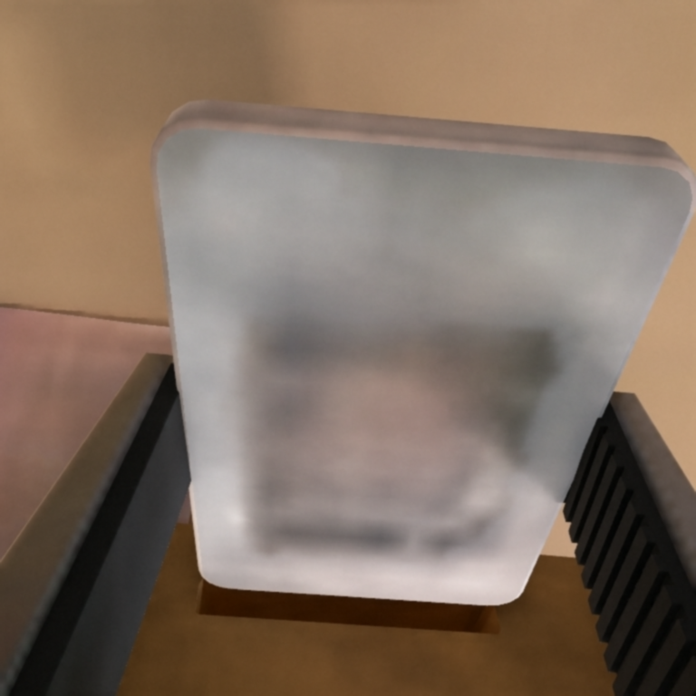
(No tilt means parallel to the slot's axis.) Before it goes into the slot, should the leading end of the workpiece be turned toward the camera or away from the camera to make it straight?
toward
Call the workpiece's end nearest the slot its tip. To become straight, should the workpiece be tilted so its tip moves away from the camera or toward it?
It should be tilted so its tip moves toward the camera.
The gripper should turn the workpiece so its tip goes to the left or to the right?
So the tip goes to the left.
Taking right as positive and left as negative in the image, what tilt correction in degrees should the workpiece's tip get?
-5°
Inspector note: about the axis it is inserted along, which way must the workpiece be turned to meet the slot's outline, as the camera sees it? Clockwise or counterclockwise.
counterclockwise
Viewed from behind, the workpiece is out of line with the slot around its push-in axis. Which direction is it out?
Clockwise
